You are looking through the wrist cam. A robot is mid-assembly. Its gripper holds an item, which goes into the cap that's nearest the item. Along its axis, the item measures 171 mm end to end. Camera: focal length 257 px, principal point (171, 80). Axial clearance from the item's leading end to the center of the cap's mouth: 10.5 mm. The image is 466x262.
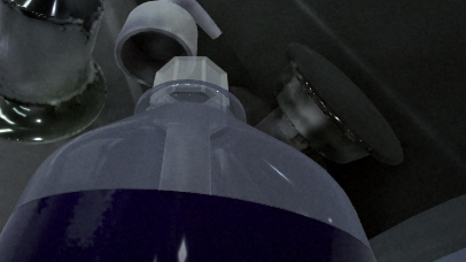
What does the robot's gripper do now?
Tilt the item's tail end 2.7° farther from the camera, pivoting on its leading end. Shift the item 10.9 mm left and 3.5 mm farther from the camera. Then guide it straight in.
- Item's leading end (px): (191, 83)
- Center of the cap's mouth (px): (154, 60)
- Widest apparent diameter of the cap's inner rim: 69 px
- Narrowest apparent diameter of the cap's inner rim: 51 px
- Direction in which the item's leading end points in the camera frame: [0.10, -0.67, 0.74]
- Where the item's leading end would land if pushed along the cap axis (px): (193, 57)
